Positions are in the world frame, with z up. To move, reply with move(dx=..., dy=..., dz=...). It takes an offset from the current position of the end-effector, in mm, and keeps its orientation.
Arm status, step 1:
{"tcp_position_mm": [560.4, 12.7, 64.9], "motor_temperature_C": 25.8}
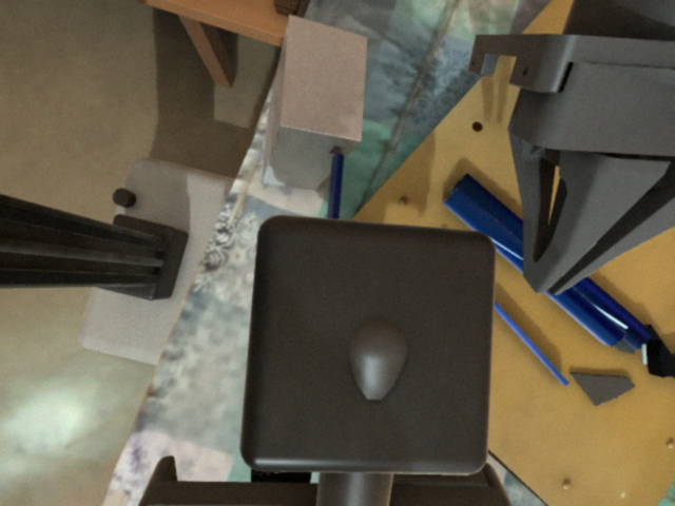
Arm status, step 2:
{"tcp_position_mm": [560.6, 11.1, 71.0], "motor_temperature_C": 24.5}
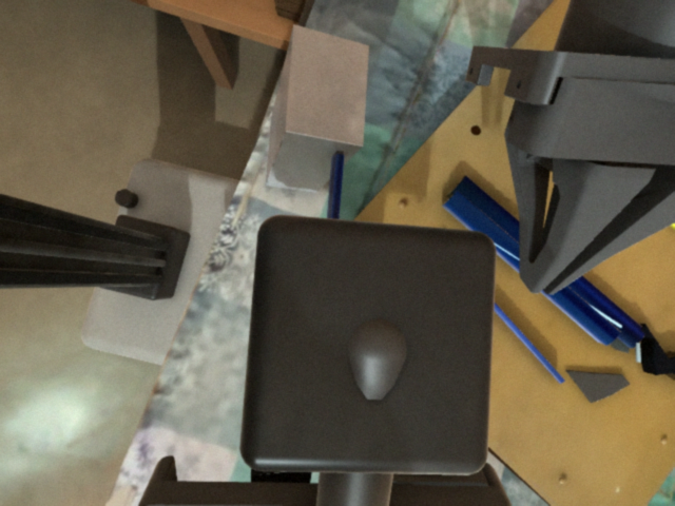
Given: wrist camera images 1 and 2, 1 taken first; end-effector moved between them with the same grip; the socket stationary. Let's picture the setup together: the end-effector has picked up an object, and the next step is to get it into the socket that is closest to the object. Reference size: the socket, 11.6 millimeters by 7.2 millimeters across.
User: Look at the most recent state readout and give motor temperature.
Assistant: 24.5 C
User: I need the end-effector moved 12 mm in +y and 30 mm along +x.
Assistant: move(dx=30.0, dy=12.0, dz=0.0)
